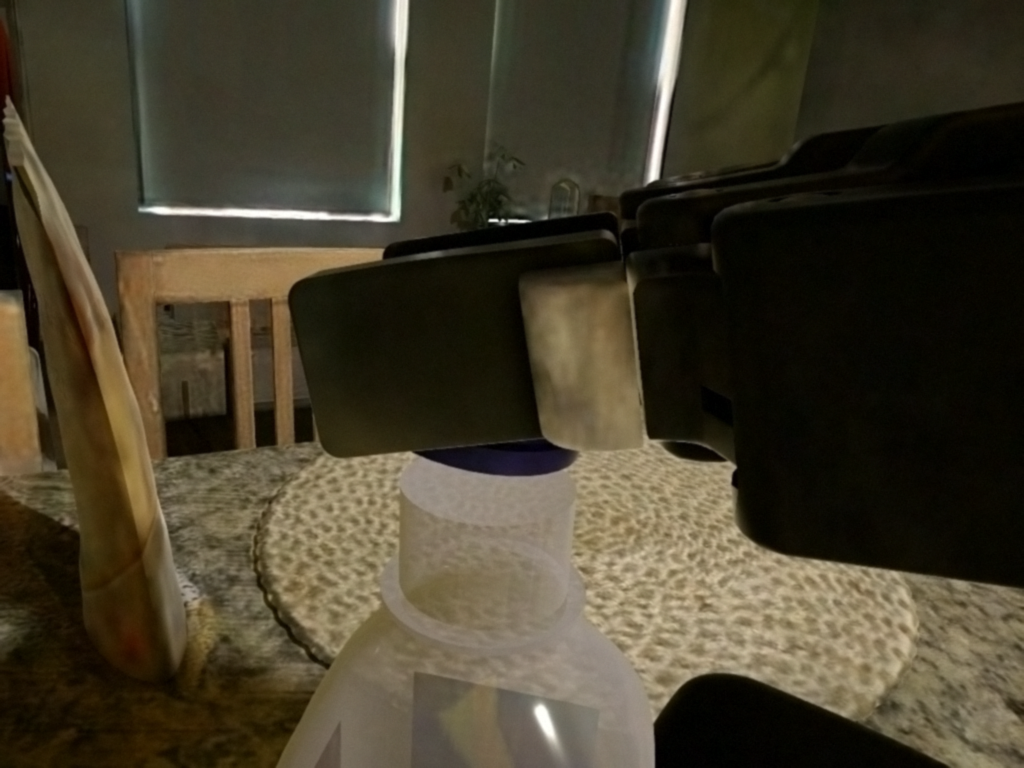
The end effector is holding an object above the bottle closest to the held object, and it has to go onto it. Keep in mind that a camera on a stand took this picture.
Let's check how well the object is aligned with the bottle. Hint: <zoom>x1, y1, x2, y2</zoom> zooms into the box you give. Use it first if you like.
<zoom>260, 310, 650, 700</zoom>
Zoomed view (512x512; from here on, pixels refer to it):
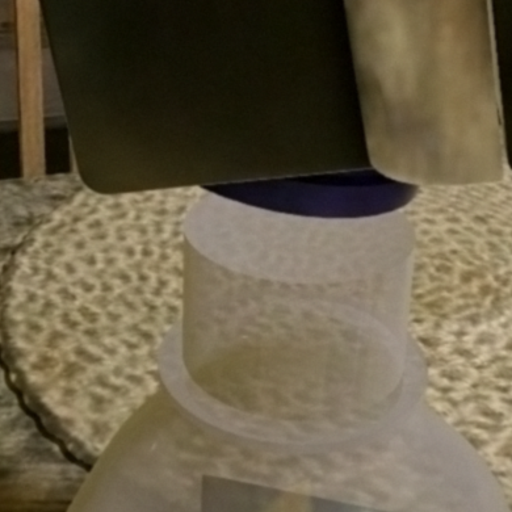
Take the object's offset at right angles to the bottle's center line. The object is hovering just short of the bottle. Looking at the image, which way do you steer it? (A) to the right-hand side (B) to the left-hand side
A
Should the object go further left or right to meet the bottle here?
right
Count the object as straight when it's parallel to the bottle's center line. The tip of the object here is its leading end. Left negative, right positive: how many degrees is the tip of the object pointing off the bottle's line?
-8°
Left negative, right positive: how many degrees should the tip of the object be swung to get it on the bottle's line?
8°
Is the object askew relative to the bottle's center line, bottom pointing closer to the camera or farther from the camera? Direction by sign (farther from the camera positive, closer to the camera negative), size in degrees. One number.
1
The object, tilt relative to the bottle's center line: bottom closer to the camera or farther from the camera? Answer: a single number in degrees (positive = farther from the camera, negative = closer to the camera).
1
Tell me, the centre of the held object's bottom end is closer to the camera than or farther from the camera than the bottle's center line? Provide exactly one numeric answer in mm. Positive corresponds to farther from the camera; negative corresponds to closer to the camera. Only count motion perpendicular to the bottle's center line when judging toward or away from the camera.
0
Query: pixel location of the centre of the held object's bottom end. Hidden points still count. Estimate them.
(283, 151)
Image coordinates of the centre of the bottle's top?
(300, 225)
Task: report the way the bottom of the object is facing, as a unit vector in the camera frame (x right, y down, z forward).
[-0.22, 0.92, 0.32]
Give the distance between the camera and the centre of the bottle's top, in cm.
11.0 cm
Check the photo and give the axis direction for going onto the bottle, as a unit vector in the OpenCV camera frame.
[-0.08, 0.95, 0.30]
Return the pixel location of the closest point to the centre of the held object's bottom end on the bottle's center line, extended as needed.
(306, 154)
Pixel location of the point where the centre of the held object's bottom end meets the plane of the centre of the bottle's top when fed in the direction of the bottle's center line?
(278, 222)
